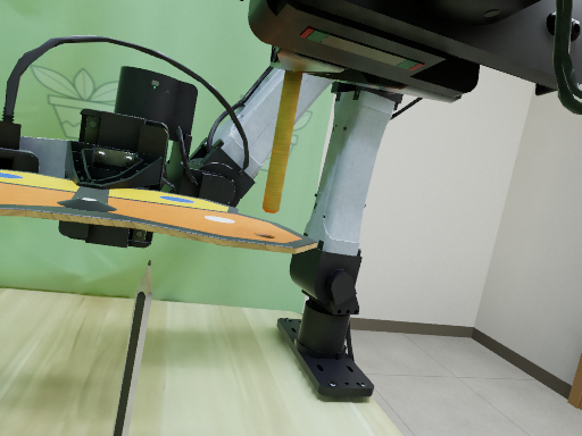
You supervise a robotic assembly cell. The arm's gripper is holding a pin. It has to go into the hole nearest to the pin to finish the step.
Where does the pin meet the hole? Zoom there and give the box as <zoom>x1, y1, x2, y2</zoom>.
<zoom>190, 150, 310, 270</zoom>
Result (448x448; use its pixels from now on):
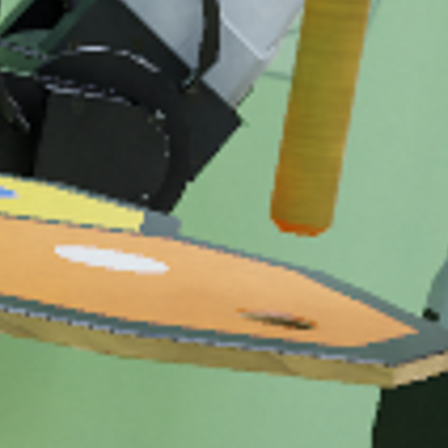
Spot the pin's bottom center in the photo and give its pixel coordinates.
[298, 232]
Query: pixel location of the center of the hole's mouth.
[276, 319]
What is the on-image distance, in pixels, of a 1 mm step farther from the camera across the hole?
1.4
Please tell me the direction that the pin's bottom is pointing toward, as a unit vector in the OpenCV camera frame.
[-0.17, 0.98, 0.12]
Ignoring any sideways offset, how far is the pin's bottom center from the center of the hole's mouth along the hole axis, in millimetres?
11 mm
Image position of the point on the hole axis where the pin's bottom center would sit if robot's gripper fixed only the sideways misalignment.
[293, 230]
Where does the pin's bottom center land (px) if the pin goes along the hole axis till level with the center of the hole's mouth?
[281, 322]
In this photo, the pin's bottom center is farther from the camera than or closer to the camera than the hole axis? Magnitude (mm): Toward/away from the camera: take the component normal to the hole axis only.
Can't tell exactly from this view: somewhere between 9 mm closer and 5 mm farther. A closer look or another angle would help.
